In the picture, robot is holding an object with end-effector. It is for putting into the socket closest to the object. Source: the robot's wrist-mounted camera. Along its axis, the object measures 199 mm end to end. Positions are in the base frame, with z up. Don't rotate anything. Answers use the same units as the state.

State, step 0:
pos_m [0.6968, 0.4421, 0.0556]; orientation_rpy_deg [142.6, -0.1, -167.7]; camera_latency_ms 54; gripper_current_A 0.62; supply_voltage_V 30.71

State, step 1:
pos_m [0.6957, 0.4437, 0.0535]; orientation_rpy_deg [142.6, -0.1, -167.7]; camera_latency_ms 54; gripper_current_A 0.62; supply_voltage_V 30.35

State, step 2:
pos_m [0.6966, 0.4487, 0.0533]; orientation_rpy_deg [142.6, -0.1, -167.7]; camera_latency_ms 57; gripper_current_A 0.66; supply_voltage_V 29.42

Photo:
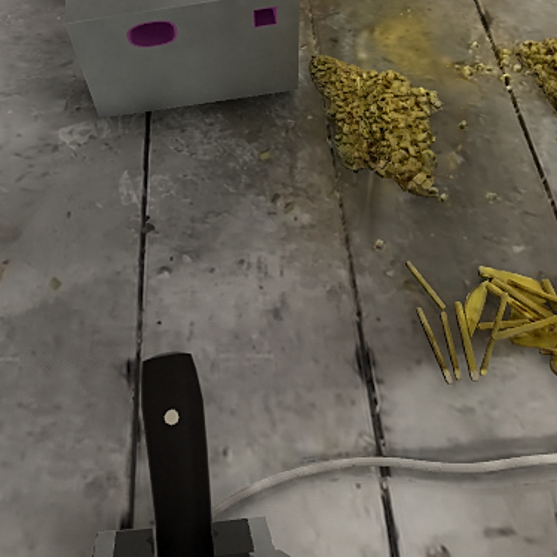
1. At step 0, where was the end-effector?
[0.6968, 0.4421, 0.0556]
